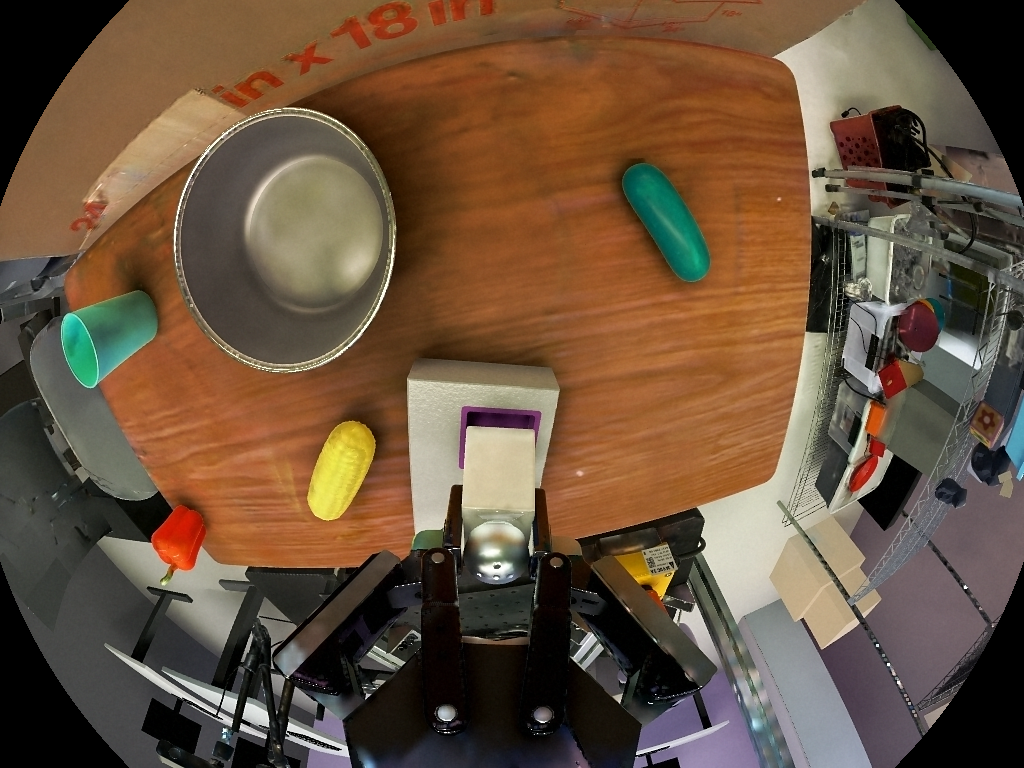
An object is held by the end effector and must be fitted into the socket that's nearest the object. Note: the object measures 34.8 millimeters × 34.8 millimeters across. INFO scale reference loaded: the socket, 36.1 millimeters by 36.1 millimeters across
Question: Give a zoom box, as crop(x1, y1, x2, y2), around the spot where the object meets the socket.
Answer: crop(360, 380, 600, 620)
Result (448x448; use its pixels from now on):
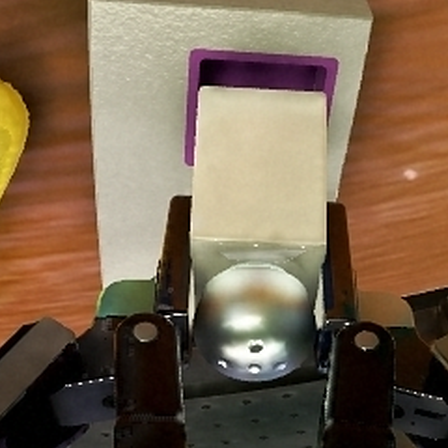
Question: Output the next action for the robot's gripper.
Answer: Tilt the object's back end 3° to the right, pivoting on its leading end. Twist it 3° clockwise, as seen from its back end. Shift the object 2.2 mm nearer to the camera. Then guide it straight in.
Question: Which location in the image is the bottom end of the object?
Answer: [259, 139]
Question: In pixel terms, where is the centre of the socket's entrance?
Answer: [258, 114]
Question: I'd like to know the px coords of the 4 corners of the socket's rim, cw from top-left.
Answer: [200, 58], [327, 66], [310, 164], [194, 158]
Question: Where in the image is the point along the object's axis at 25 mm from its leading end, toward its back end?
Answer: [258, 196]
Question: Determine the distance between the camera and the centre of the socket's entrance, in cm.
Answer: 20.5 cm
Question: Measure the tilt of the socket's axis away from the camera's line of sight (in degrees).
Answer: 36
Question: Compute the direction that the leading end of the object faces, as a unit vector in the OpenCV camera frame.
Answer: [-0.01, -0.43, 0.90]
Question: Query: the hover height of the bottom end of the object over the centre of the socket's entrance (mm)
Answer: 8.9
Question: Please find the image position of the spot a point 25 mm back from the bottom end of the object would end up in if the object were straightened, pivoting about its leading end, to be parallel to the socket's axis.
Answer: [263, 198]
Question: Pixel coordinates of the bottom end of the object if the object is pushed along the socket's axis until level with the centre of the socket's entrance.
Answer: [258, 120]
